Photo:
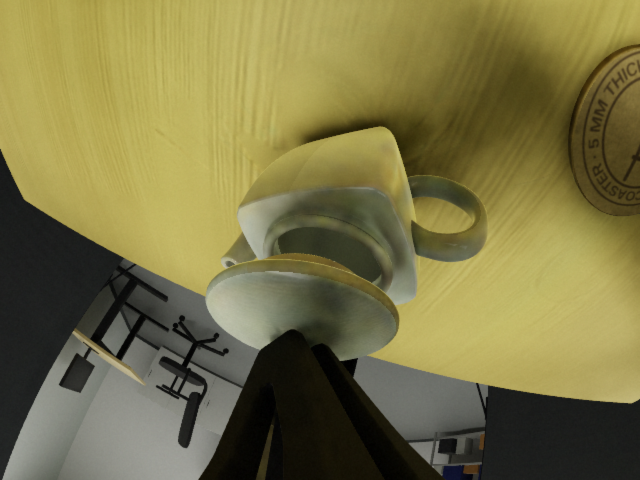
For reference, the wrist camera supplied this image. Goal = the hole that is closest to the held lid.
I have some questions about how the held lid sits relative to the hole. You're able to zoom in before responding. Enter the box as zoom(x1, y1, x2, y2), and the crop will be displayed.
zoom(210, 180, 470, 440)
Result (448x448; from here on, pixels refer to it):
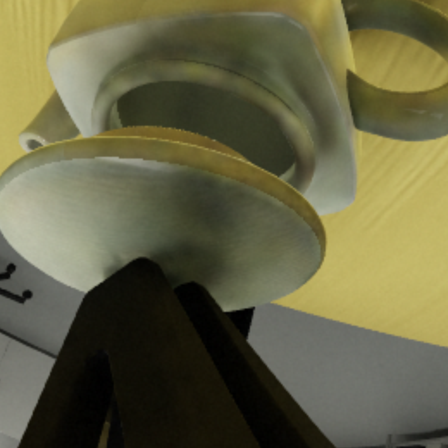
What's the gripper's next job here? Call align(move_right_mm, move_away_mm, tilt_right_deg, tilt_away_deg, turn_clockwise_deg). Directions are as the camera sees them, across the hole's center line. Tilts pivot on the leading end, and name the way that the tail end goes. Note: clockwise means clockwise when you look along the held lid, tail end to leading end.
align(3.5, 7.0, -9, 1, 0)
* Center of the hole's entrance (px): (196, 157)
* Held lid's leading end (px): (164, 191)
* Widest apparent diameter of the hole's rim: 199 px
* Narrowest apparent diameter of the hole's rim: 121 px
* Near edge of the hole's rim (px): (221, 91)
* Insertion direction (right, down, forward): [0.27, -0.69, 0.67]
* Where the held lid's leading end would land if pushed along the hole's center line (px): (187, 131)
